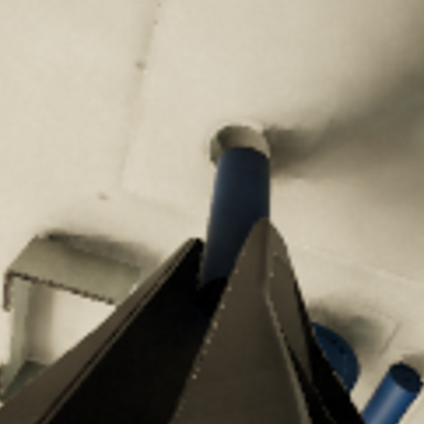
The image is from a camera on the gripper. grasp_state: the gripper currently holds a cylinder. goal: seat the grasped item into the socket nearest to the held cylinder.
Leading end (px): (244, 168)
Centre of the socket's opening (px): (238, 152)
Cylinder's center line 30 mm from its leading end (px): (237, 241)
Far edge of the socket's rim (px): (231, 178)
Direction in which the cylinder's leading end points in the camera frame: [0.00, -0.64, 0.77]
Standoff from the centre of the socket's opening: 0.0052 m
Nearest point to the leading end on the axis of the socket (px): (236, 160)
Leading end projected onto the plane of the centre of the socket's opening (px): (246, 160)
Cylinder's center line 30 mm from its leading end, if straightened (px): (228, 222)
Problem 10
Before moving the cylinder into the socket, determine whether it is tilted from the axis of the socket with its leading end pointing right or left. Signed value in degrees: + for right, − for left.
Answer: -6
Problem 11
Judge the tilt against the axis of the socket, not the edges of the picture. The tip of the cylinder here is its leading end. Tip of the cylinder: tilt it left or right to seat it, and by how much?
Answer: Right by 6°
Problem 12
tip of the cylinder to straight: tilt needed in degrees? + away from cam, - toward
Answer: +9°
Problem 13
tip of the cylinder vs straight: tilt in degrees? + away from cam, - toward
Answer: -9°
